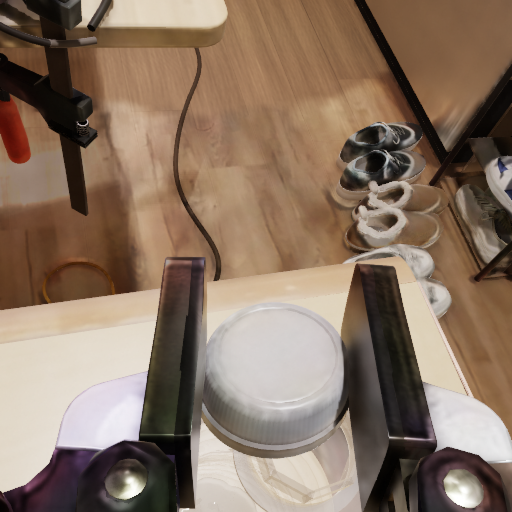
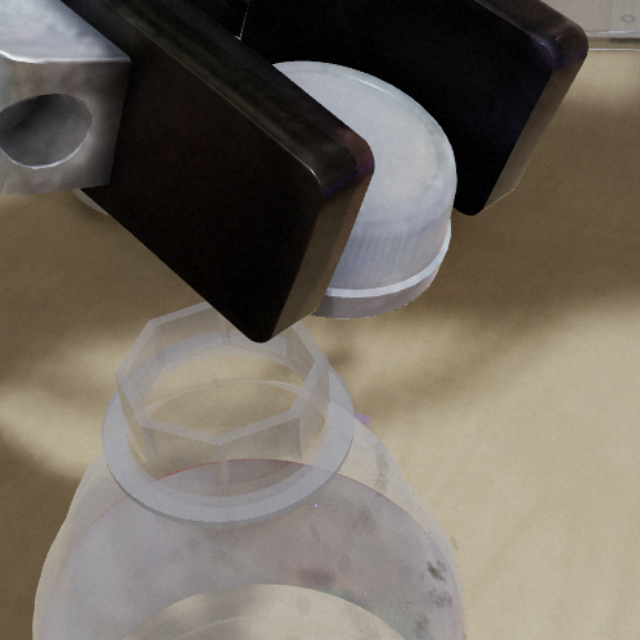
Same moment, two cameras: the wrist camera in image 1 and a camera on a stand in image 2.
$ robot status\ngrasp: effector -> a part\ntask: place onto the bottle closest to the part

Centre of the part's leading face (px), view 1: (273, 388)
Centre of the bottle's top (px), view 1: (312, 435)
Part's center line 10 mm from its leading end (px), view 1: (276, 356)
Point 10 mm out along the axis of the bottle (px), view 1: (326, 422)
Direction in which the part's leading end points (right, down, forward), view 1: [-0.05, 0.72, 0.69]
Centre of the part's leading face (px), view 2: (312, 219)
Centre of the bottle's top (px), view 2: (220, 365)
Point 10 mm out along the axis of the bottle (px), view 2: (212, 300)
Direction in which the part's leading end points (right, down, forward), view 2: [-0.18, 0.59, 0.79]
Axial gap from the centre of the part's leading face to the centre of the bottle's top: 15.5 mm
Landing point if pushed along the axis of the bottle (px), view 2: (315, 325)
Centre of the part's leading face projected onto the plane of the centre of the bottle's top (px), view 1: (257, 412)
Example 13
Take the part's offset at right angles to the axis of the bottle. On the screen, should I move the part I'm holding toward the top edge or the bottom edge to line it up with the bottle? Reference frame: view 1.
bottom
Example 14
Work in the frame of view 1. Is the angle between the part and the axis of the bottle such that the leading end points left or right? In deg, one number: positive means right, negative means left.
8
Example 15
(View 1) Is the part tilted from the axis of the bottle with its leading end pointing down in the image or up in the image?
Down
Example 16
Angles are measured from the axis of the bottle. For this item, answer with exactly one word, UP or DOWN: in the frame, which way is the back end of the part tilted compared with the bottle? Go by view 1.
UP
